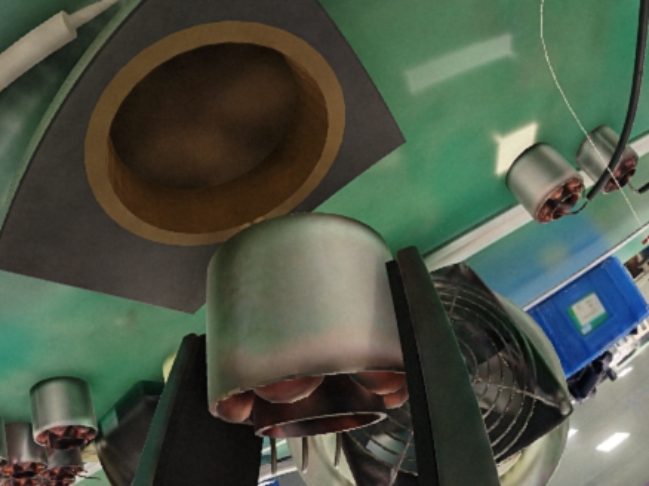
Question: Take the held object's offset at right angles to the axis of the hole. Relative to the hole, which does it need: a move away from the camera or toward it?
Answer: toward
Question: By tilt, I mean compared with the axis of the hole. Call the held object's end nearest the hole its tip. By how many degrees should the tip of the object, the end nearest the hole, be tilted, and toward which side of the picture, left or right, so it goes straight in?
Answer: 15° to the left
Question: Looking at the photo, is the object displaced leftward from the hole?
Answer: No
